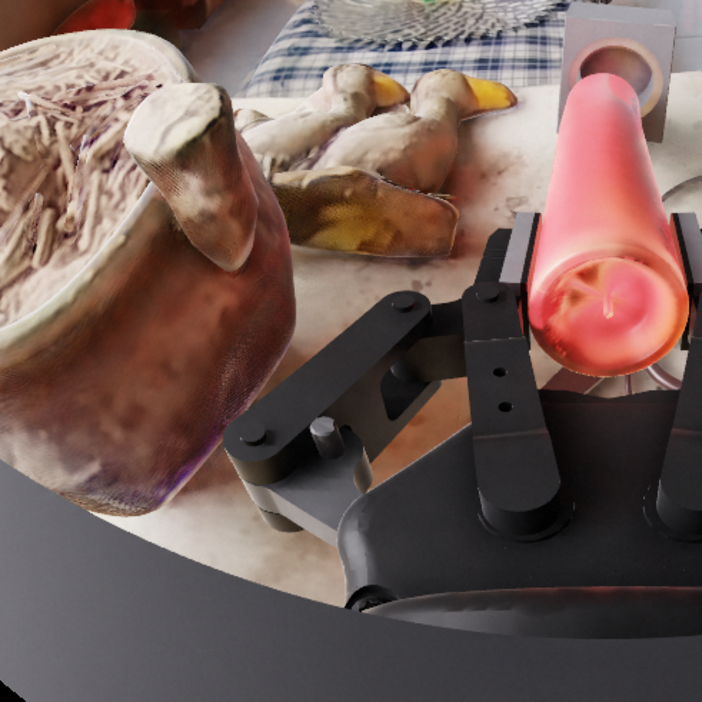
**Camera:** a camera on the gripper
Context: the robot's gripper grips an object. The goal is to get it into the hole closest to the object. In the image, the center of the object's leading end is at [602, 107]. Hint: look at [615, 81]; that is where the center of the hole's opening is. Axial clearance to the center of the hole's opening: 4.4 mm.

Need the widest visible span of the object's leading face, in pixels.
73

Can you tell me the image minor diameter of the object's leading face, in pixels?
68

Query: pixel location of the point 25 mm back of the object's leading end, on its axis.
[603, 120]

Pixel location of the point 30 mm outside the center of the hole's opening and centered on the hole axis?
[613, 101]

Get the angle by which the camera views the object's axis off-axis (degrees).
15

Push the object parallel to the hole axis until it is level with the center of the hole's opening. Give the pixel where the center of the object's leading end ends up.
[603, 104]

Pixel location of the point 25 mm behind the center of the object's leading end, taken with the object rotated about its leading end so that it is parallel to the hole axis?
[600, 125]

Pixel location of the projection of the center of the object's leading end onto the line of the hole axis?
[615, 84]

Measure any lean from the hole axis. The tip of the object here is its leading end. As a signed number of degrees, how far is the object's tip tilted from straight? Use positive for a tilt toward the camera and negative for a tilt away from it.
-6°

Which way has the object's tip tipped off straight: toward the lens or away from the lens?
Away from the lens, by 6°.

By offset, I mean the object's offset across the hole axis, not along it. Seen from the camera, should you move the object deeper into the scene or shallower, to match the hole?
Shallower

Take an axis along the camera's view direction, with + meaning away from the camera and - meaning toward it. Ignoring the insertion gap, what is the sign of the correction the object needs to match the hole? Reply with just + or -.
-

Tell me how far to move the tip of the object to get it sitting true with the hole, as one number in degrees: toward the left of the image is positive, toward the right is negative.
-3°

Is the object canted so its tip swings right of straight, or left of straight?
Left
